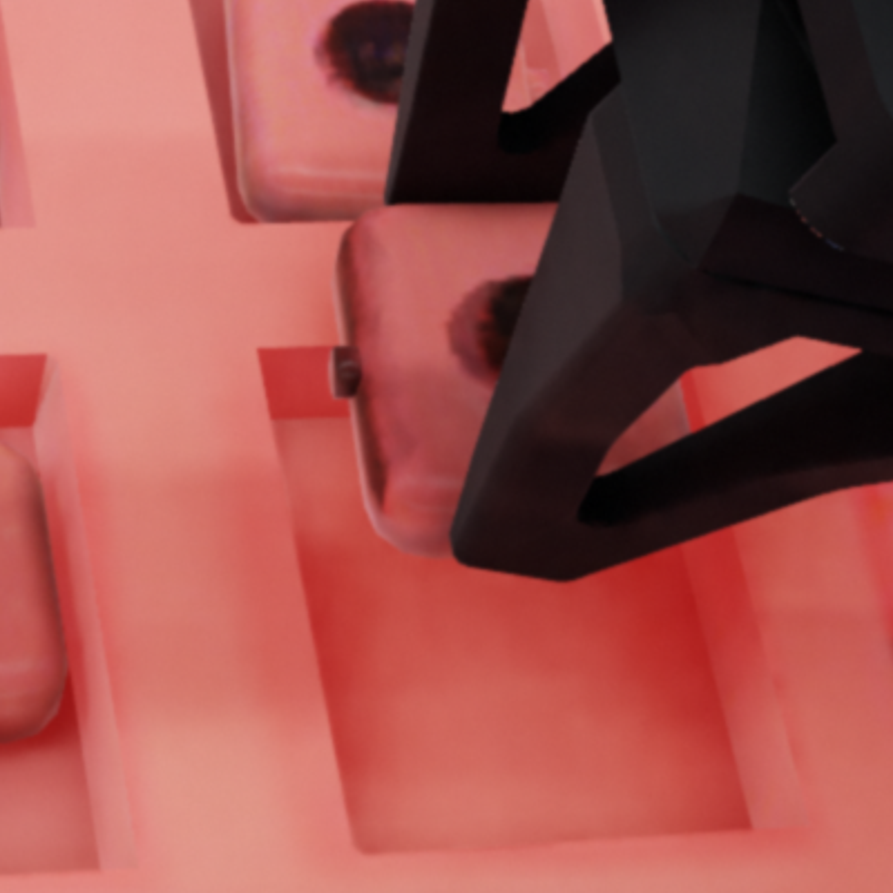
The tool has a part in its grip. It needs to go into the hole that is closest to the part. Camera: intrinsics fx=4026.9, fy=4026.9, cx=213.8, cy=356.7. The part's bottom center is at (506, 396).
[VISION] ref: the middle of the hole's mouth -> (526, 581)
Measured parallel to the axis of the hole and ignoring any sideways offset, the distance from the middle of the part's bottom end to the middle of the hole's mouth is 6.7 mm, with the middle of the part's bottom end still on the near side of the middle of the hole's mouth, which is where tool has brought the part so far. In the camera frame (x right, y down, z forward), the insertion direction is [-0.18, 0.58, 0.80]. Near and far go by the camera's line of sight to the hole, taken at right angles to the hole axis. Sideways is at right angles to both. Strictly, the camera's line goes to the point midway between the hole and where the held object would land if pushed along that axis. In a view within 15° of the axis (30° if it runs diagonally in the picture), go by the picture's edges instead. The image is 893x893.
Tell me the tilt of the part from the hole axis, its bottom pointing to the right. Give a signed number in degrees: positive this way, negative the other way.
3

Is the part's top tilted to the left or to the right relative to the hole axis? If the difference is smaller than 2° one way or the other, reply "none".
Left

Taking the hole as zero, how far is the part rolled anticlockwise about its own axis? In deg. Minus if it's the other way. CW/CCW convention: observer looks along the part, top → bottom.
-3

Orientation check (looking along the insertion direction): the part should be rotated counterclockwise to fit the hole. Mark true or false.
True

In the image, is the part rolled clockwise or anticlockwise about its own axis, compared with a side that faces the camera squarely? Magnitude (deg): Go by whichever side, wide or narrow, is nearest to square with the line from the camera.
Anticlockwise, 23°

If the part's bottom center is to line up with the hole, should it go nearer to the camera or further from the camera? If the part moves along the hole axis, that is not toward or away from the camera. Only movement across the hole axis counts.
Nearer

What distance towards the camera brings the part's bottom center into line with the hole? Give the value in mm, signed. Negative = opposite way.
16.2

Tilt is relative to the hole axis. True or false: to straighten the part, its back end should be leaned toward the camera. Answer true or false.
false
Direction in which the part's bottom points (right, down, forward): [-0.12, 0.57, 0.81]
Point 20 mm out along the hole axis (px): (573, 474)
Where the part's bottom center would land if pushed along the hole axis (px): (491, 432)
